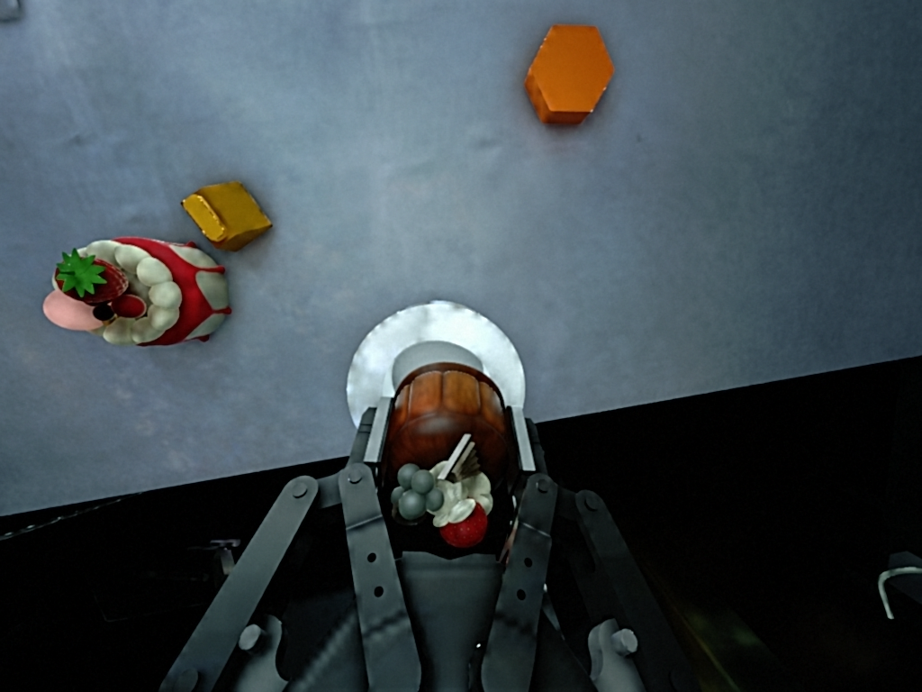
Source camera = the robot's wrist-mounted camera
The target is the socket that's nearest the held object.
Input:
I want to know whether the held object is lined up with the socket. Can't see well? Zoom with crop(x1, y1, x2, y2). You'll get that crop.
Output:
crop(360, 300, 620, 560)
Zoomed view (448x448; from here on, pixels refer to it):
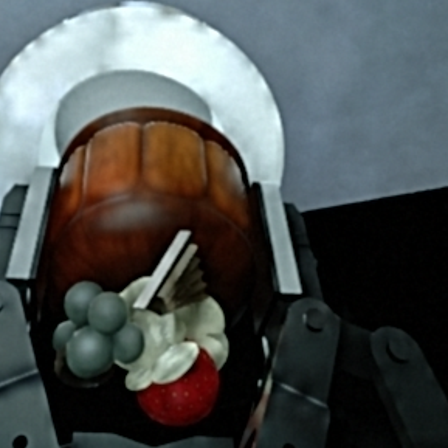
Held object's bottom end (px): (151, 190)
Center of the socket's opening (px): (133, 161)
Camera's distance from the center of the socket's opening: 19.3 cm
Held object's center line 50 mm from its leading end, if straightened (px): (157, 271)
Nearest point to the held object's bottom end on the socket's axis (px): (133, 174)
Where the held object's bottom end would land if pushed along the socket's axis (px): (150, 176)
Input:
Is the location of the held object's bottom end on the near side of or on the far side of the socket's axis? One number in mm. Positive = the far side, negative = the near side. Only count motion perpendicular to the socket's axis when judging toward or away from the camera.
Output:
6
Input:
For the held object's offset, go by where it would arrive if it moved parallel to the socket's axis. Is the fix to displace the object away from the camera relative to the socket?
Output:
No
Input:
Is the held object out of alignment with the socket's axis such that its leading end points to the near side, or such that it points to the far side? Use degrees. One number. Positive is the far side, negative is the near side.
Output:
-12
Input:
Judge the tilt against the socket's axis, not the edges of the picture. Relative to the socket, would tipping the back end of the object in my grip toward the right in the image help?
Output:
Yes
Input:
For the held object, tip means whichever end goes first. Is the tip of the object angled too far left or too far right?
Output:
Too far right
